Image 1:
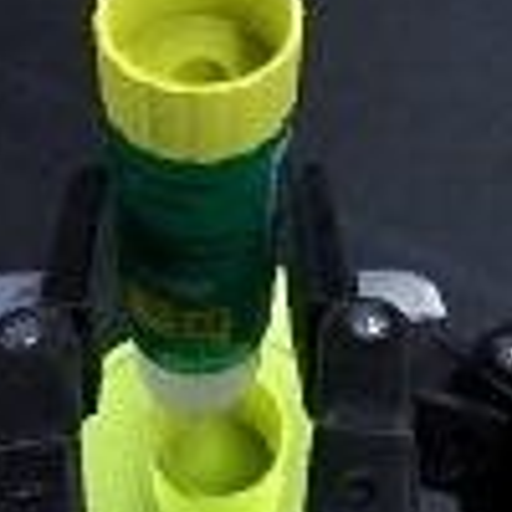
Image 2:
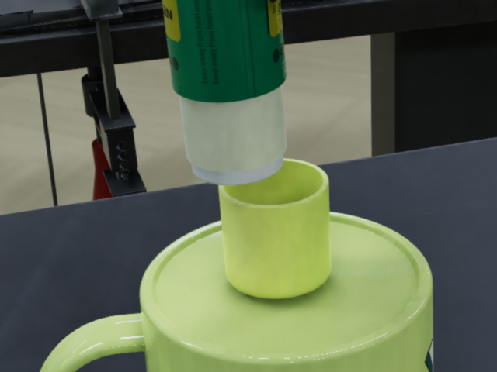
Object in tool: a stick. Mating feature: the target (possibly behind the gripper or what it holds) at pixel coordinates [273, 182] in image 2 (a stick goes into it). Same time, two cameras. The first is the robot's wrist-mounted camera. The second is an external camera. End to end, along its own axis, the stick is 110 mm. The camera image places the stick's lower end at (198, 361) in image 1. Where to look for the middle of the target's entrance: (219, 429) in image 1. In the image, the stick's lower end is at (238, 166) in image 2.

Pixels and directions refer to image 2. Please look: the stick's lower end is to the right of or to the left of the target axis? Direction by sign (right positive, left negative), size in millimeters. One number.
-9.4
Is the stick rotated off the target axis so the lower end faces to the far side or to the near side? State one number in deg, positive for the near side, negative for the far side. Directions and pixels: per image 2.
0.3
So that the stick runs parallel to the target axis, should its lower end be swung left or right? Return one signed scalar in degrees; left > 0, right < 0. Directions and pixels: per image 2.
1.5
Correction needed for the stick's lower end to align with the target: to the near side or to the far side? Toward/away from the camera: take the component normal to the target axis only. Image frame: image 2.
Far side
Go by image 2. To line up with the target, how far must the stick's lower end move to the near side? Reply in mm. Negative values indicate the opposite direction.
-7.6
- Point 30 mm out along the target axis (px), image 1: (219, 370)
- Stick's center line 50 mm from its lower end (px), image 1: (199, 236)
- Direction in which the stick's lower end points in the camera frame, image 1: [-0.06, 0.71, 0.70]
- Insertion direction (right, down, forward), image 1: [-0.05, 0.70, 0.72]
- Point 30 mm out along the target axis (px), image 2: (267, 82)
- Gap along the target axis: 9.4 mm
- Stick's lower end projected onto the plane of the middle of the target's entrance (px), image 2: (240, 196)
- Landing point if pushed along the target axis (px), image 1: (199, 379)
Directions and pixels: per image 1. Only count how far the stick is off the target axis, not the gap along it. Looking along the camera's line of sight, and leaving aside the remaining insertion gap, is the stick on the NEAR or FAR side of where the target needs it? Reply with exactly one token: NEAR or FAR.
FAR
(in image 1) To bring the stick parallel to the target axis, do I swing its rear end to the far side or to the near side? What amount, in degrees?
Near side, 1.3 deg
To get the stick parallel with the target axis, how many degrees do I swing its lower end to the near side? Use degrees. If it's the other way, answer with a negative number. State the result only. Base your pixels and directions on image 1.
-1.3
